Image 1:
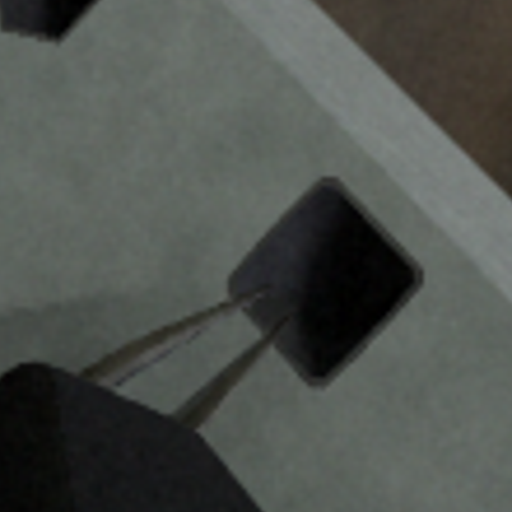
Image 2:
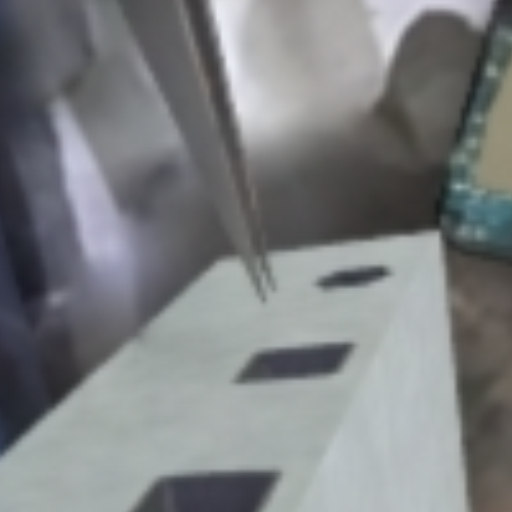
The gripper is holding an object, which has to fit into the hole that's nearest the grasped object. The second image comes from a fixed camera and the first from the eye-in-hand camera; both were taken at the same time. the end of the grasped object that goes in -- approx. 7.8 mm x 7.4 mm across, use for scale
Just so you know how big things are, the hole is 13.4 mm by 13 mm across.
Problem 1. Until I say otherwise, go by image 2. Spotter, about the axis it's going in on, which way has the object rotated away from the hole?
Clockwise

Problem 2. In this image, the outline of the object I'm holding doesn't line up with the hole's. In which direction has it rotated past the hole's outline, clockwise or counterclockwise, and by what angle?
Clockwise, 12°.

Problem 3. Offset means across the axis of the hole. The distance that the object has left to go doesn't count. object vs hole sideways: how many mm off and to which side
2.1 mm, left

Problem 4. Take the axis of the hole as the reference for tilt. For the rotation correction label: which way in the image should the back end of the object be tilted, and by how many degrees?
Right, 9°

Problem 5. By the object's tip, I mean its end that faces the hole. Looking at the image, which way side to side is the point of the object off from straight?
Right

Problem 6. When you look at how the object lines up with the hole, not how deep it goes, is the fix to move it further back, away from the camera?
Yes

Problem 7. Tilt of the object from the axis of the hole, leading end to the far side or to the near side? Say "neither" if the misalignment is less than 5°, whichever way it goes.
Far side

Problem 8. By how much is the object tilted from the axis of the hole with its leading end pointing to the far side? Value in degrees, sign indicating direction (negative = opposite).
14
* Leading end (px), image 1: [281, 301]
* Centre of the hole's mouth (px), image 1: [323, 281]
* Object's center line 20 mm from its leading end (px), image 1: [211, 352]
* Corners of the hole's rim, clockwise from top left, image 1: [326, 178], [421, 278], [319, 386], [228, 283]
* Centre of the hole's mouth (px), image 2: [295, 362]
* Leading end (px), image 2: [269, 297]
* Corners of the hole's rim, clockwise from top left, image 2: [260, 351], [352, 342], [334, 374], [235, 382]
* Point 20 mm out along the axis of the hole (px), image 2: [272, 215]
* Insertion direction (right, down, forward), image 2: [0.20, 0.90, 0.40]
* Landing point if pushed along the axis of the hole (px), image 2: [280, 367]
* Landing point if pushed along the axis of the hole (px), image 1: [323, 308]
